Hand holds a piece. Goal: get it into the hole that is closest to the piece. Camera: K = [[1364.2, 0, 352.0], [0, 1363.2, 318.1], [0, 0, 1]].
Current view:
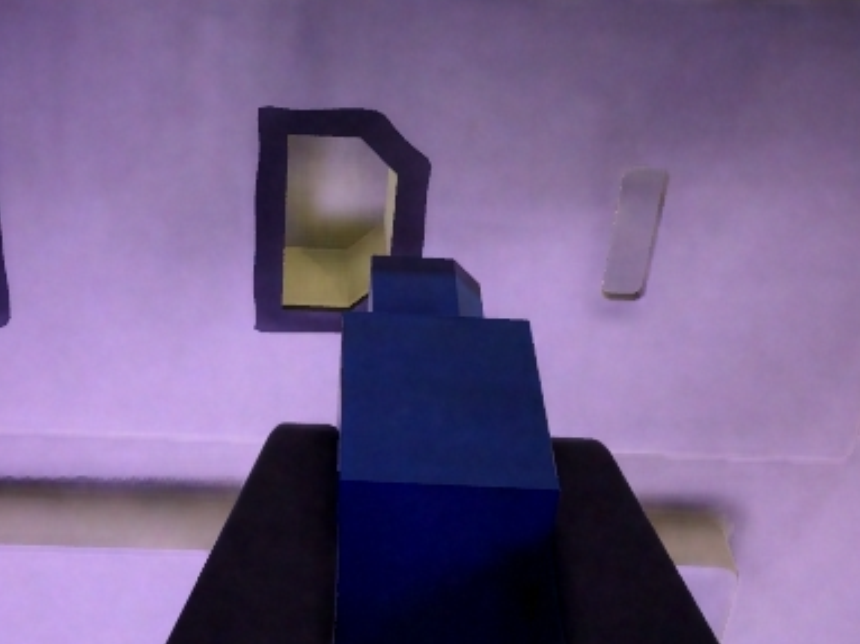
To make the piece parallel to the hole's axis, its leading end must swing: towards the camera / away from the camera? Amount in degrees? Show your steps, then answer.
If it were straight, the piece would be seen about 35° from end-on
It's seen about 36° from end-on
Its rear end leans 36 - 35 = 1° away from the camera, so its leading end points towards the camera
=> 1 degree away

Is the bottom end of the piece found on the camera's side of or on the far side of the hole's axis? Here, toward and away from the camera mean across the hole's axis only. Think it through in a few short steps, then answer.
Leading end at (417, 350), hole at (339, 228)
Gap along the axis ≈ 25.5 mm
Pushed straight in, it lands at (401, 188)
Its miss has a component of 36.0 px towards the camera
Scale that way ≈ 9.64 px/mm
Offset = 36.0 / 9.64 = 3.7 mm
=> camera's side

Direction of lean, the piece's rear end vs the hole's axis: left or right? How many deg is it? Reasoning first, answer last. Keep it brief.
Leading end at (417, 350)
20 mm back along its center line: (428, 538)
If it were straight, that would be at (436, 533)
The difference has a component of 7.7 px left
At about 16.03 px/mm, that's 7.7 / 16.03 = 0.5 mm
Its rear end leans asin(0.5 / 20) = 1° that way, so its leading end points right
=> 1 degree left

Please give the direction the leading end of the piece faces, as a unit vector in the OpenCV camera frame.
[0.01, -0.57, 0.82]

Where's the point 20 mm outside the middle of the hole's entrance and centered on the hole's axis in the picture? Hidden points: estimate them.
(341, 353)
